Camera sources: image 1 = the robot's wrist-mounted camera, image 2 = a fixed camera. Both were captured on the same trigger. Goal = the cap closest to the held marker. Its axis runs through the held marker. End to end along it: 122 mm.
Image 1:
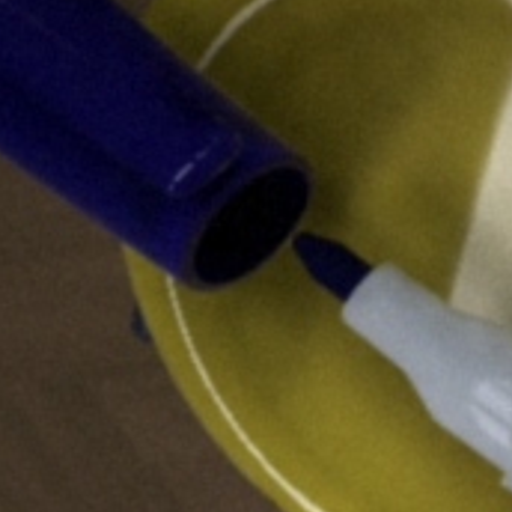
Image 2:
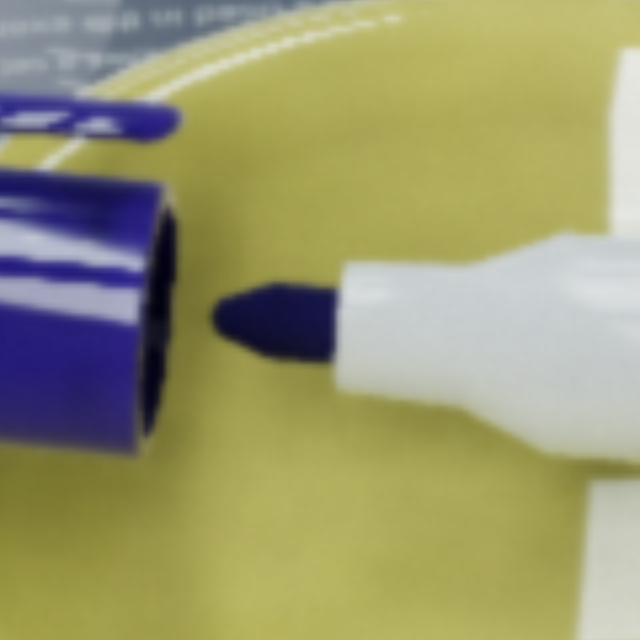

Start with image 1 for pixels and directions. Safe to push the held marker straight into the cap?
Yes. It's lined up and straight, so slide it straight in.
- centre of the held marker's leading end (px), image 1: (294, 235)
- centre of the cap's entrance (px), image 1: (254, 227)
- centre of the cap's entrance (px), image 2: (157, 321)
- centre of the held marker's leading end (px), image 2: (209, 316)
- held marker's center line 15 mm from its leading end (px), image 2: (475, 337)
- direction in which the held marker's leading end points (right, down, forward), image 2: [-0.99, -0.08, 0.06]
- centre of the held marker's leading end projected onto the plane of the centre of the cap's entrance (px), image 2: (161, 311)
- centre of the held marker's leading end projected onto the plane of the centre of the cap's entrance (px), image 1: (265, 213)
